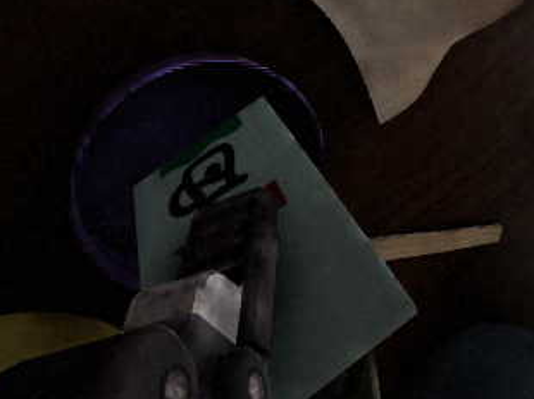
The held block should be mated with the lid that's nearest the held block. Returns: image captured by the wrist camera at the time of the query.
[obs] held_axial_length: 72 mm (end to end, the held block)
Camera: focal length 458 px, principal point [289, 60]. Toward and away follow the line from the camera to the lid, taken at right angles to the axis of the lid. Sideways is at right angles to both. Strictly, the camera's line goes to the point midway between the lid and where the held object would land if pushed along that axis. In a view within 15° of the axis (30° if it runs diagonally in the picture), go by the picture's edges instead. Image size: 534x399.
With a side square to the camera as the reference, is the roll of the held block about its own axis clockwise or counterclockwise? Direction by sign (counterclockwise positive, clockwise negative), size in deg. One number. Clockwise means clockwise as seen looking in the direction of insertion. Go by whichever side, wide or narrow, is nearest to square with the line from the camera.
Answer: 13
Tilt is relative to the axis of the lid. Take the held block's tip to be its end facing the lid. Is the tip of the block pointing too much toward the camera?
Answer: Yes
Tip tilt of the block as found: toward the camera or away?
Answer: As found, the tip is tilted 4° toward the camera.
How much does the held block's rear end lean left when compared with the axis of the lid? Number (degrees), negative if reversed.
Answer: 7
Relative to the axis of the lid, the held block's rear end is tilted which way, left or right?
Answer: Left
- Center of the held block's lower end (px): [239, 187]
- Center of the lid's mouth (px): [211, 183]
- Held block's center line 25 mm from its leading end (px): [259, 234]
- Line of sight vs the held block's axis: 38 degrees
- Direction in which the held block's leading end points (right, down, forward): [-0.34, -0.33, 0.88]
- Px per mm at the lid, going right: 2.8
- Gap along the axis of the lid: 10.3 mm
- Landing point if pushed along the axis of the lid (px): [230, 174]
